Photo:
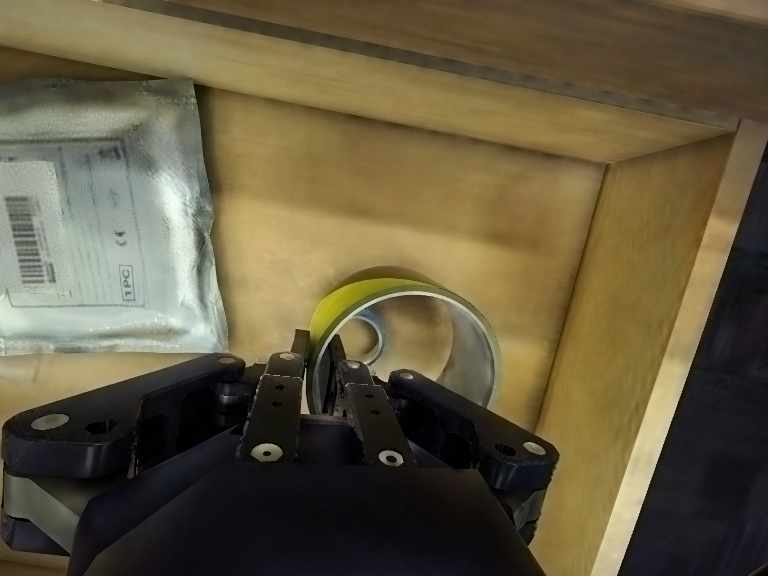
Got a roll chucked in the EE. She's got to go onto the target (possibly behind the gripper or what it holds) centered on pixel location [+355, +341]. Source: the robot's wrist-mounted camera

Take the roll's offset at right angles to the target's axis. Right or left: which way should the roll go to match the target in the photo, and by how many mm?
Left, 17.6 mm
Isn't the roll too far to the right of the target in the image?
Yes
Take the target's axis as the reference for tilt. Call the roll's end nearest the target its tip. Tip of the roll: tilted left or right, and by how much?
Left by 9.9°
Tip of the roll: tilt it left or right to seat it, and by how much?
Right by 9.9°
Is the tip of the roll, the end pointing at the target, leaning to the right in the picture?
No
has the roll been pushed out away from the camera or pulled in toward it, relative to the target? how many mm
pulled in toward the camera, 4.7 mm
